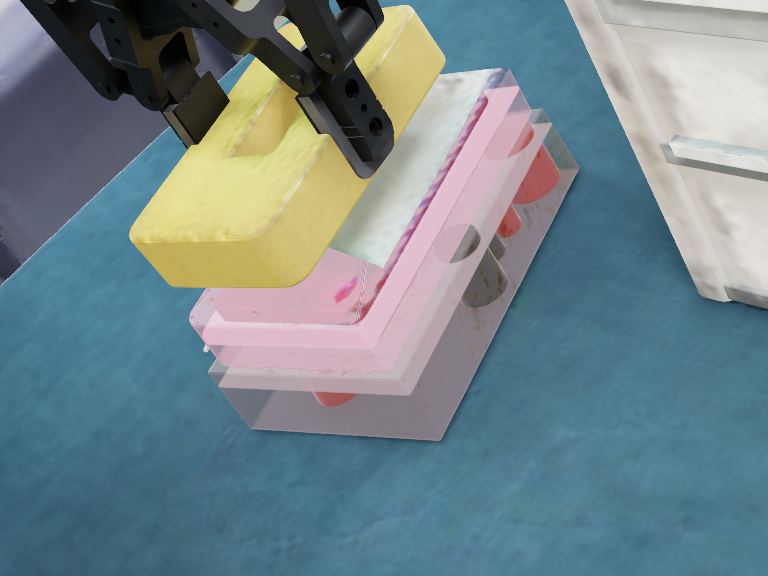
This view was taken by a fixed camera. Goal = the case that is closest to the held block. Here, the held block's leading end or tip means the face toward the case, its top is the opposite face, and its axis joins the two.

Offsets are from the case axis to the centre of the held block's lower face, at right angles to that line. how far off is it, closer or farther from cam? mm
farther, 3 mm

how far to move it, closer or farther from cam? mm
closer, 3 mm

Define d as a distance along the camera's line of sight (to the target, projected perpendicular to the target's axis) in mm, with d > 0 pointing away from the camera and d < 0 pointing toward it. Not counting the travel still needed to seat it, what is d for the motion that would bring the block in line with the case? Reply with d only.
-3

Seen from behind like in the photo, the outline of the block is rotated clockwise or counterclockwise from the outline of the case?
clockwise

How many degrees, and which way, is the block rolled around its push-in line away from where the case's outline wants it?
4° clockwise.

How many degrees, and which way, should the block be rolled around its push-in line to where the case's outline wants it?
4° counterclockwise.

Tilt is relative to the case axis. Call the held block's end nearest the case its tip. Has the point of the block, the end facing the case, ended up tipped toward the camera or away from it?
Toward the camera

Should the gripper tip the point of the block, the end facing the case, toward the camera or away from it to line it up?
Away from it

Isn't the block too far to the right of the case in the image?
No

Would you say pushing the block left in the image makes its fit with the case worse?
Yes

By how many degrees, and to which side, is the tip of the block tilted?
4° to the right

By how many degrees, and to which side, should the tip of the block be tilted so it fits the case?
4° to the left

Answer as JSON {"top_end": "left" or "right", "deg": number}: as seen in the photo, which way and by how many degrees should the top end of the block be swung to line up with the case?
{"top_end": "right", "deg": 4}
